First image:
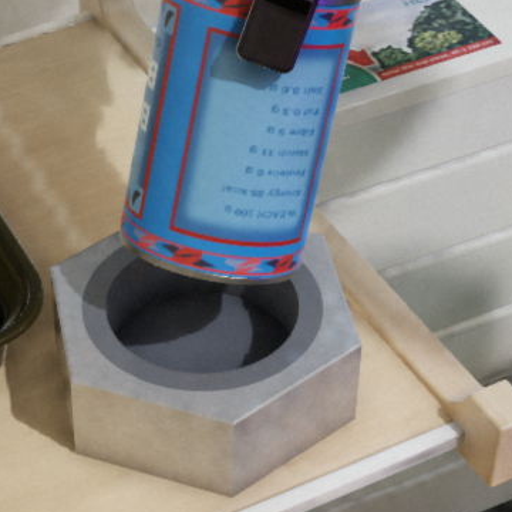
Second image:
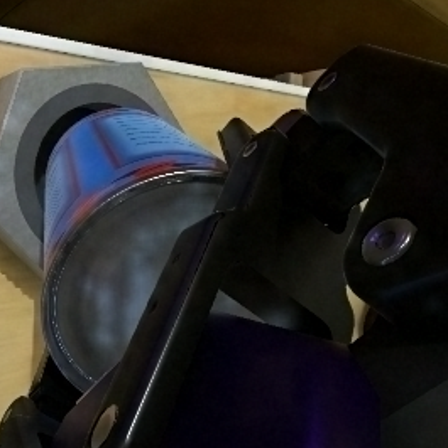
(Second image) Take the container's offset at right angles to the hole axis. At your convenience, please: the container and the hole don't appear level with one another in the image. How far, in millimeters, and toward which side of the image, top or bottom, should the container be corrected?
Toward the top, 2.6 mm
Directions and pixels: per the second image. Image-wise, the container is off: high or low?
Low
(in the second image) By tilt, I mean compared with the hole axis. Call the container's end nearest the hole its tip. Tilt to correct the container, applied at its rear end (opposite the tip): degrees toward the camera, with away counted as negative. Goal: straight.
-20°
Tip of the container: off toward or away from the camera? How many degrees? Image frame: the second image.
Away, 20°
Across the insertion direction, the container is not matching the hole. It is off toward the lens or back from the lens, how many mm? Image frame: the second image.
Toward the lens, 4.2 mm.
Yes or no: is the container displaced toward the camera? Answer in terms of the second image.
Yes
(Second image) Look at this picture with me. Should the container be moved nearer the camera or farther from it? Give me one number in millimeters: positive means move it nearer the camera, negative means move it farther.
-4.2 mm
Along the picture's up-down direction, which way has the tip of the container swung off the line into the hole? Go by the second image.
Upward
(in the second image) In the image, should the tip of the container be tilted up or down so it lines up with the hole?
down
